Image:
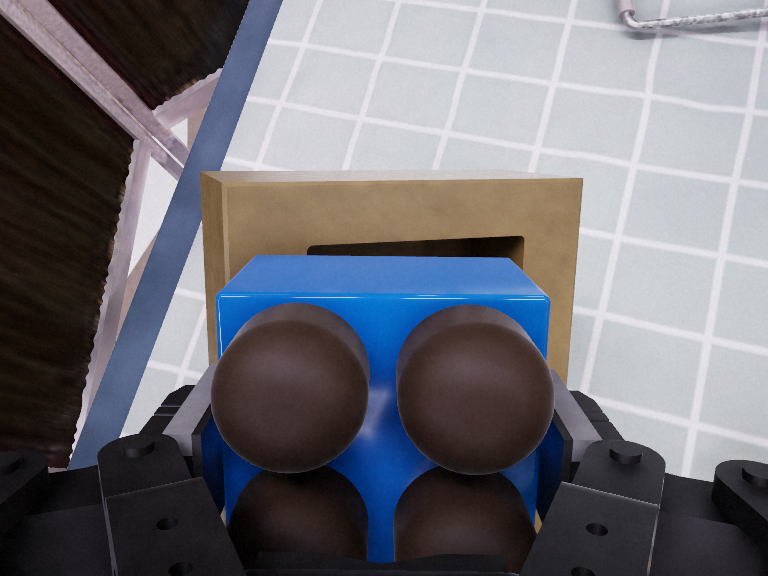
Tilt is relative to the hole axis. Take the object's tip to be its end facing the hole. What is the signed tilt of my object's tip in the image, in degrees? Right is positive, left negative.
20.8°

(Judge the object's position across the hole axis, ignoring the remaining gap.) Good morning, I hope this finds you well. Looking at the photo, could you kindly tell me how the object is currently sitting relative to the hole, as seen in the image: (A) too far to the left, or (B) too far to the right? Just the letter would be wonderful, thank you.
A
